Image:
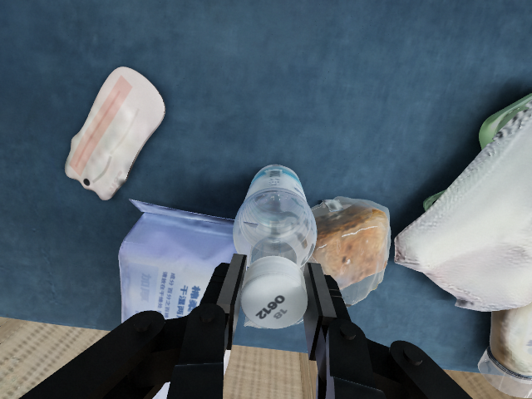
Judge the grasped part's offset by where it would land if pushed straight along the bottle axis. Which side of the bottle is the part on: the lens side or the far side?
the far side
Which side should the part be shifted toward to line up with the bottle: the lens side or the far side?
the lens side
